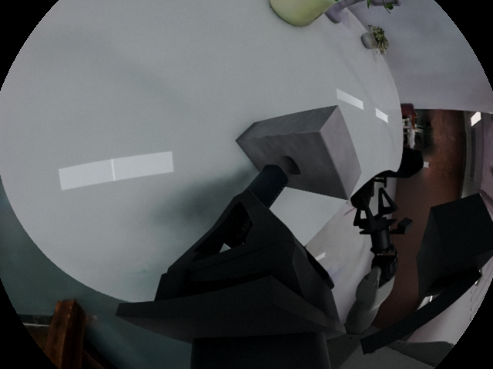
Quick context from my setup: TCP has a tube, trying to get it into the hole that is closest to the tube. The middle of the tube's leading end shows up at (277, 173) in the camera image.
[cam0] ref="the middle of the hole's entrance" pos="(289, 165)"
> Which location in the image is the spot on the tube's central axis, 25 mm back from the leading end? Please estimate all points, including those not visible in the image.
(260, 195)
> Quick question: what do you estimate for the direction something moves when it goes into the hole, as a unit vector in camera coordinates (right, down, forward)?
[0.63, -0.72, 0.28]
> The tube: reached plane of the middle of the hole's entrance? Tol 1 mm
No
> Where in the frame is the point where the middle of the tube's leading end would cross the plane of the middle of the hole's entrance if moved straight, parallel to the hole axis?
(284, 164)
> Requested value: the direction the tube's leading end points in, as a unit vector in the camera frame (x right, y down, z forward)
[0.60, -0.72, 0.35]
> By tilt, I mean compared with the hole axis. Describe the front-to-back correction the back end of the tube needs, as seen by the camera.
Leaning away from the camera
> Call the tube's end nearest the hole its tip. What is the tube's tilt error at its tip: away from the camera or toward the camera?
The tip is off by 4° away from the camera.
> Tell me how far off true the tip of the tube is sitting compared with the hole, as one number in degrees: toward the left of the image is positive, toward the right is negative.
2°
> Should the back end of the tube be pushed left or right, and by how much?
Left, 2°
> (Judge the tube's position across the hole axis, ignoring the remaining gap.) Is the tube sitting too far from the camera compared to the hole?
Yes
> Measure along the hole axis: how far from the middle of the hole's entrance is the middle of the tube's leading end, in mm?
11.1 mm
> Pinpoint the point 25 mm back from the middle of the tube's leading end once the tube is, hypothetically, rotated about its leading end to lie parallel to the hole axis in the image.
(259, 195)
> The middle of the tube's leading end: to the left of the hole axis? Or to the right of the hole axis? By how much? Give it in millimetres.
3.5 mm left
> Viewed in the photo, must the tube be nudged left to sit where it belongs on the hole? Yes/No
No
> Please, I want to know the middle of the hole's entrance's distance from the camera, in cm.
15.6 cm
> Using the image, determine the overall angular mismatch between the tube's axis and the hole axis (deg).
5
